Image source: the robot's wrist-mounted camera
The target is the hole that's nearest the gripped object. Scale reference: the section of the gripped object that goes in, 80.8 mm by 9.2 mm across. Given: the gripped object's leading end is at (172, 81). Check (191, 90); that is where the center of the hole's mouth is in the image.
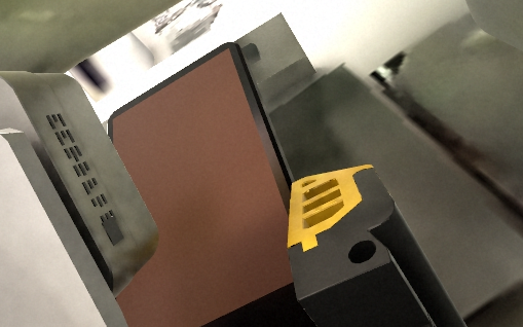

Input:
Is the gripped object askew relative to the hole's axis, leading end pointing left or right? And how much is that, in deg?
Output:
6° left

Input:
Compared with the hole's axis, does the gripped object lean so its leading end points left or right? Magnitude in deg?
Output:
6° left
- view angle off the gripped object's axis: 35°
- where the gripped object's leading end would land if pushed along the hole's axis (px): (172, 80)

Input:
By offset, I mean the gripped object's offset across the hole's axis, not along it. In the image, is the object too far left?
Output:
Yes

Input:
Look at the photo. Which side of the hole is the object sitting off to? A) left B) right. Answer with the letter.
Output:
A
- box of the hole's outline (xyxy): [122, 41, 263, 135]

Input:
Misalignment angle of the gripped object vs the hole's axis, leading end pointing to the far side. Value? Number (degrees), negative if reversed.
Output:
-11

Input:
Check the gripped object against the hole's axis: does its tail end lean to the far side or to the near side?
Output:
far side
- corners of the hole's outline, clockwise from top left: (122, 121), (253, 41), (263, 57), (134, 135)

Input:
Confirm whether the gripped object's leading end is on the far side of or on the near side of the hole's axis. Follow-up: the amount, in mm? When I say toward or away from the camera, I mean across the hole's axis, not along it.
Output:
5.5 mm to the near side

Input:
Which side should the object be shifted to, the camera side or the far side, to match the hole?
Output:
The far side, 5.5 mm.
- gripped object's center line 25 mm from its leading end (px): (177, 110)
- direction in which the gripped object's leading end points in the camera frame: [-0.16, -0.62, 0.77]
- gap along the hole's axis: 1.5 mm
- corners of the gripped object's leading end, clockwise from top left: (110, 111), (228, 38), (237, 51), (121, 121)
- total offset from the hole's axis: 11.3 mm
